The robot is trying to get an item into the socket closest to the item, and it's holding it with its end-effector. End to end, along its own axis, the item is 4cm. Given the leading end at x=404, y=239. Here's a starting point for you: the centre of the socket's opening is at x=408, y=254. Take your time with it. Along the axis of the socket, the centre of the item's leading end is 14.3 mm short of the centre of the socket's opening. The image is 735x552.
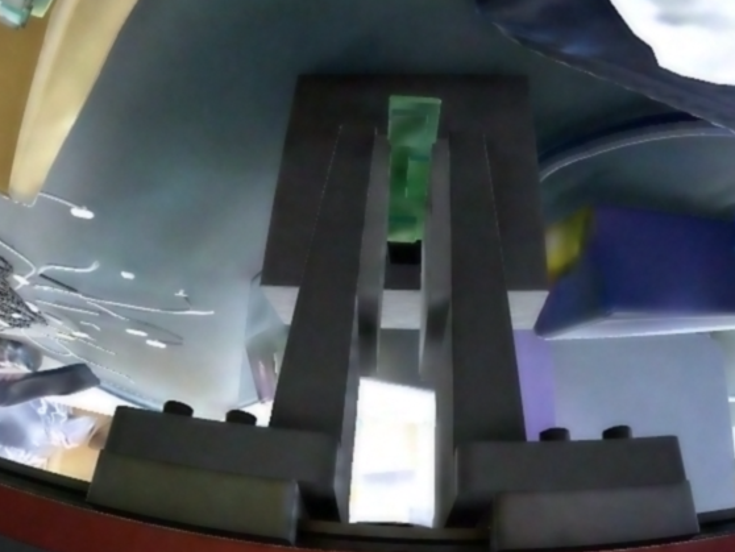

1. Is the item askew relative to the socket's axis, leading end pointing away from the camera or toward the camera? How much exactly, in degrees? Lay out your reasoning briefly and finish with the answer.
If it were straight, the item would be seen about 27° from end-on
It's seen about 36° from end-on
Its back end leans 36 - 27 = 9° away from the camera, so its leading end points toward the camera
Final answer: Toward, 9°
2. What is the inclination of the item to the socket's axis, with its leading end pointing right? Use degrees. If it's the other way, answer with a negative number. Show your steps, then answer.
Leading end at x=404, y=239
30 mm back along its center line: x=411, y=143
If it were straight, that would be at x=396, y=162
The difference has a component of 16.6 px right
At about 5.55 px/mm, that's 16.6 / 5.55 = 3.0 mm
Its back end leans asin(3.0 / 30) = 6° that way, so its leading end points left
Final answer: -6
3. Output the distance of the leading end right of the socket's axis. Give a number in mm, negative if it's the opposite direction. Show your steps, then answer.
Leading end at x=404, y=239, socket at x=408, y=254
Gap along the axis ≈ 14.3 mm
Pushed straight in, it lands at x=407, y=266
Its miss has a component of 2.3 px left
Scale that way ≈ 4.11 px/mm
Offset = 2.3 / 4.11 = 0.6 mm
Final answer: -0.6
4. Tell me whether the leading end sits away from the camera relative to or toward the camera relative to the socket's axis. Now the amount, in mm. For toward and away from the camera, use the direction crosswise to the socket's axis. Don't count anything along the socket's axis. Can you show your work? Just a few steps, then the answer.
Leading end at x=404, y=239, socket at x=408, y=254
Gap along the axis ≈ 14.3 mm
Pushed straight in, it lands at x=407, y=266
Its miss has a component of 12.3 px toward the camera
Scale that way ≈ 3.7 px/mm
Offset = 12.3 / 3.7 = 3.3 mm
Final answer: Toward, 3.3 mm
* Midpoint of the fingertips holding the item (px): x=408, y=187
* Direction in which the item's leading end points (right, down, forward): [-0.07, 0.66, 0.75]
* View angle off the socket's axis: 26°
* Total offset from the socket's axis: 3.4 mm
